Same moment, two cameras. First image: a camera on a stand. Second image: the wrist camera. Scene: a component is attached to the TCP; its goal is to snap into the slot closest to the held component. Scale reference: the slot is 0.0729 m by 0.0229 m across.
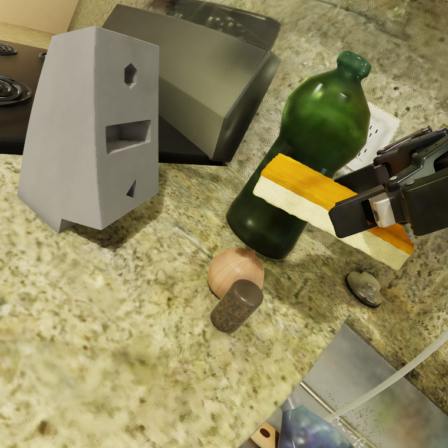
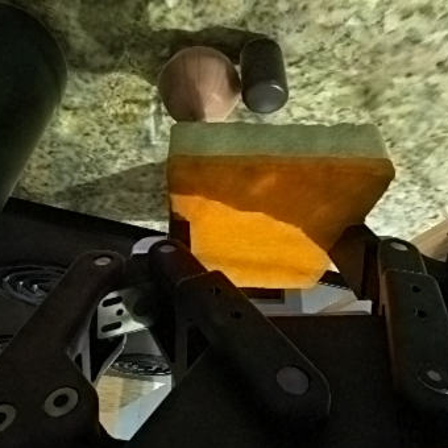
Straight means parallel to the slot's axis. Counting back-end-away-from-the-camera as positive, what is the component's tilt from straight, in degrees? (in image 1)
-2 degrees
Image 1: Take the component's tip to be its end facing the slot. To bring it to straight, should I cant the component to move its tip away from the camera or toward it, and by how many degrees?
Tip toward the camera, 2°
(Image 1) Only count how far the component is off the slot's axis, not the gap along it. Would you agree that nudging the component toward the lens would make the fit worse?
Yes
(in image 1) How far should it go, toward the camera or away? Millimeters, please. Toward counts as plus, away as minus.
-2.2 mm
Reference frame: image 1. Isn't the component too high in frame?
No
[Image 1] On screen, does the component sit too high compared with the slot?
No
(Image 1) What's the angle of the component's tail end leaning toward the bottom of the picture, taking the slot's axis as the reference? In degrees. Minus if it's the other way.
21
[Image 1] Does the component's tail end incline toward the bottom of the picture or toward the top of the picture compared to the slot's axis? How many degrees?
down, 21°
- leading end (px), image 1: (266, 169)
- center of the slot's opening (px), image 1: (131, 135)
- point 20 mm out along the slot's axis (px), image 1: (150, 136)
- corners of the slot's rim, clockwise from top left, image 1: (105, 126), (150, 119), (150, 141), (106, 155)
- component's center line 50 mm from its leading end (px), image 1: (326, 200)
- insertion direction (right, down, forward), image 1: [-0.94, -0.10, 0.33]
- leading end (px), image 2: (245, 270)
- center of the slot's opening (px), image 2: (238, 287)
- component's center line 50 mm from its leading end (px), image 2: (255, 231)
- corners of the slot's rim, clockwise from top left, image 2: (194, 272), (283, 272), (285, 304), (194, 303)
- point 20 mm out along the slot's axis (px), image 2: (238, 289)
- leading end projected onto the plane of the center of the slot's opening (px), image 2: (245, 265)
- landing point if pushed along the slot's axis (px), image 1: (128, 155)
